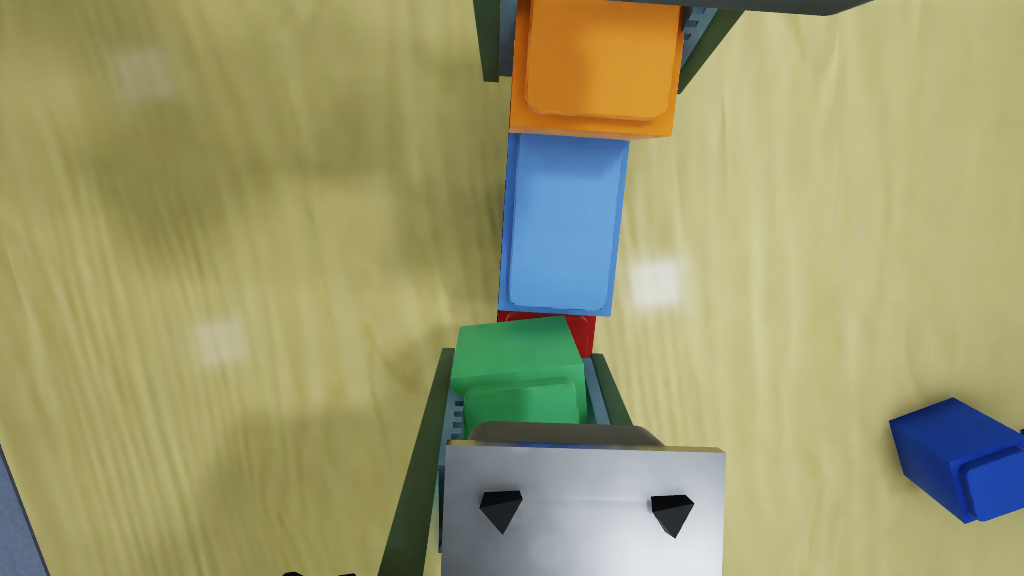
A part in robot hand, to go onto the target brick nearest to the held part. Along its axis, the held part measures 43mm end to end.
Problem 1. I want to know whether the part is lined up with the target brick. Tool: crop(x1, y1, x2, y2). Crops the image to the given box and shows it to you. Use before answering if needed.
crop(440, 250, 670, 480)
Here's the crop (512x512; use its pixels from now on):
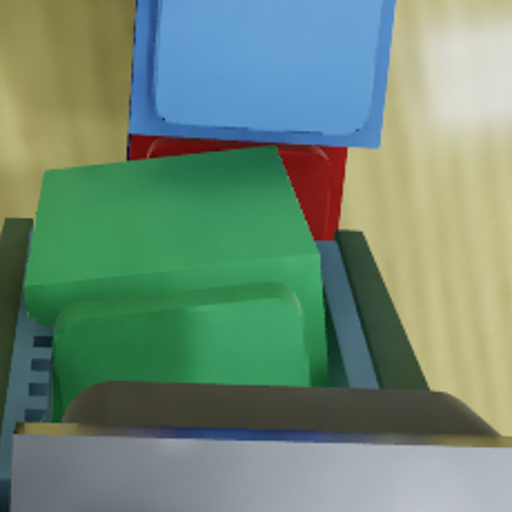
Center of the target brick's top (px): (234, 236)
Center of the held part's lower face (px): (171, 265)
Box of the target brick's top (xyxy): [134, 140, 336, 329]
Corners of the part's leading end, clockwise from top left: (43, 169), (276, 144), (293, 356), (71, 380)
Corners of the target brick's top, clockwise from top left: (148, 140), (336, 153), (316, 329), (134, 317)
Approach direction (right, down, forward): [-0.01, -0.23, 0.97]
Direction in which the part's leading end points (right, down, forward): [-0.03, -0.26, 0.97]
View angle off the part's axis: 23°
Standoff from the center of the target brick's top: 7.4 mm
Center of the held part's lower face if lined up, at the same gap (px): (237, 255)
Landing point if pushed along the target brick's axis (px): (170, 246)
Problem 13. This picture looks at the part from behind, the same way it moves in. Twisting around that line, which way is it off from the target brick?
Counterclockwise.
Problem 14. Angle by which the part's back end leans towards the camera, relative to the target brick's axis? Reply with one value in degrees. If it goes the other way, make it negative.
-2
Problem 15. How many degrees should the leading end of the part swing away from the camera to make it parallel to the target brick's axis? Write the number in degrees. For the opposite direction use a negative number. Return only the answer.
2
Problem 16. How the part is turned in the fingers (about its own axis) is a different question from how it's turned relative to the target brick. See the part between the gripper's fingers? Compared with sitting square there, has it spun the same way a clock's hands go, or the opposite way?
It has spun the opposite way to a clock's hands, by 9°.
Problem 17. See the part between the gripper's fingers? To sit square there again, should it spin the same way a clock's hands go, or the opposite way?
It should spin the same way as a clock's hands, by 9°.
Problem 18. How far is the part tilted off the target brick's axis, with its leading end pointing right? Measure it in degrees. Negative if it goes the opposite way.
-1
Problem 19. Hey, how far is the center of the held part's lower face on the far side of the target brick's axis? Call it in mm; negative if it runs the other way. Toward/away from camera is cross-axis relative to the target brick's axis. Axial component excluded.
0.2
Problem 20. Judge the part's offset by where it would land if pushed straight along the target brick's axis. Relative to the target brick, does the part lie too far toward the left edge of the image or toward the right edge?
It lies too far toward the left edge.
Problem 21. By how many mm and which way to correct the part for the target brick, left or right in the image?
9.4 mm right
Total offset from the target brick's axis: 9.4 mm
